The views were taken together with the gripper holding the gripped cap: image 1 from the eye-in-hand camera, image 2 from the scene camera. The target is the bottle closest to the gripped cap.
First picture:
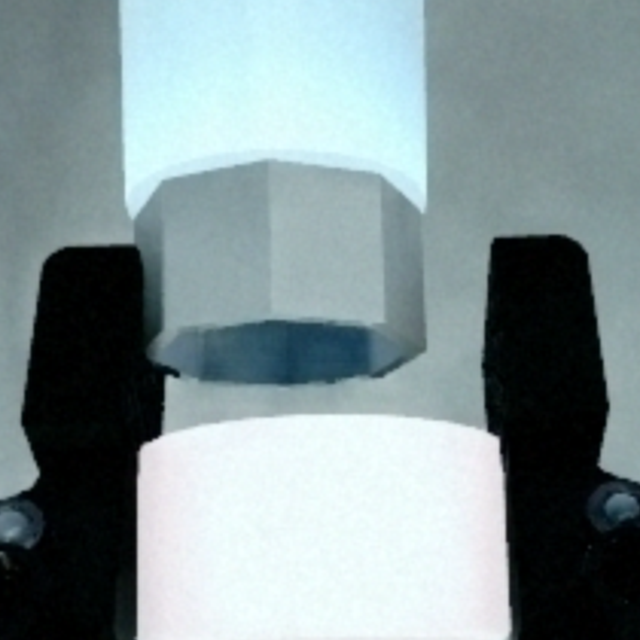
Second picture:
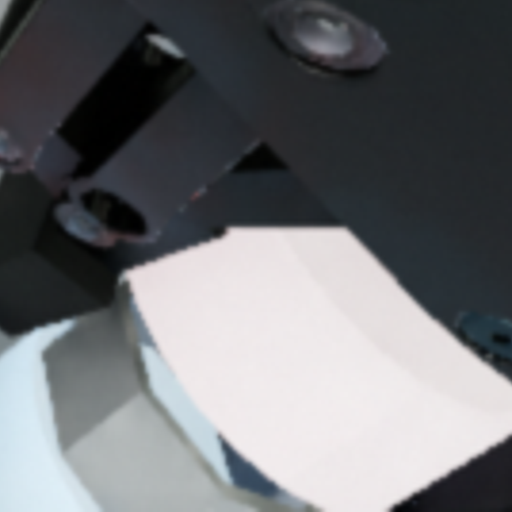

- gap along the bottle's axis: 9.1 mm
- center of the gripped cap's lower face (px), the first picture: (321, 454)
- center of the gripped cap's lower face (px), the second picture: (259, 322)
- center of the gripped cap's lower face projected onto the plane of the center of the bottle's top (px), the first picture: (318, 348)
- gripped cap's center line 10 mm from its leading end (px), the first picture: (324, 575)
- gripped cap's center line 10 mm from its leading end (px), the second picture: (334, 265)
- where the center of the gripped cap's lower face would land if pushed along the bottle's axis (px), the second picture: (196, 370)
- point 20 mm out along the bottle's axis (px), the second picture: (371, 268)
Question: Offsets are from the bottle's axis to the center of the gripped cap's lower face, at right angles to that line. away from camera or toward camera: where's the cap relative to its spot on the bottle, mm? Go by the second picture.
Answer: toward camera, 3.3 mm
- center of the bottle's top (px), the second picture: (226, 377)
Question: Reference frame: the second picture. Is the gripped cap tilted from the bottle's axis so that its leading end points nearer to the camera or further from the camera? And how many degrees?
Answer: 0°
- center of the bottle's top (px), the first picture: (281, 355)
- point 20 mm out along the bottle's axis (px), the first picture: (286, 590)
